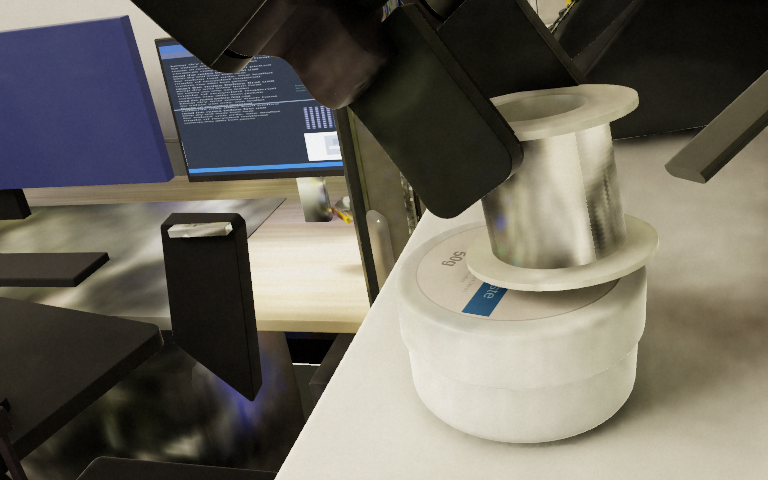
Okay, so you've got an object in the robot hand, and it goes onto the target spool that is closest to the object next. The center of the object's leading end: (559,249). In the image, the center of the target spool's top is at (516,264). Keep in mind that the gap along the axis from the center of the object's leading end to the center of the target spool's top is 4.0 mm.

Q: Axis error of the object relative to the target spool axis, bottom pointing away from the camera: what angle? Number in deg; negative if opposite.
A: -5
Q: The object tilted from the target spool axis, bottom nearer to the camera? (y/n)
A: Yes
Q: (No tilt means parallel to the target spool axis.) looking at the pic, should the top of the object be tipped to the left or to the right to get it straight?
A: right
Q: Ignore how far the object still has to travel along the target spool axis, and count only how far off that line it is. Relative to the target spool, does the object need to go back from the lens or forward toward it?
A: Back from the lens, 1.8 mm.
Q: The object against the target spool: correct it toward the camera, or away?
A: away
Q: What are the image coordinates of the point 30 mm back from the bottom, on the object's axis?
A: (540,118)
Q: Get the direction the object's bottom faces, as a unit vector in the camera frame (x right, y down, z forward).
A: [0.20, 0.93, 0.32]
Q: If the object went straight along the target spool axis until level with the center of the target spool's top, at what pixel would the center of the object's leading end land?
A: (560,265)
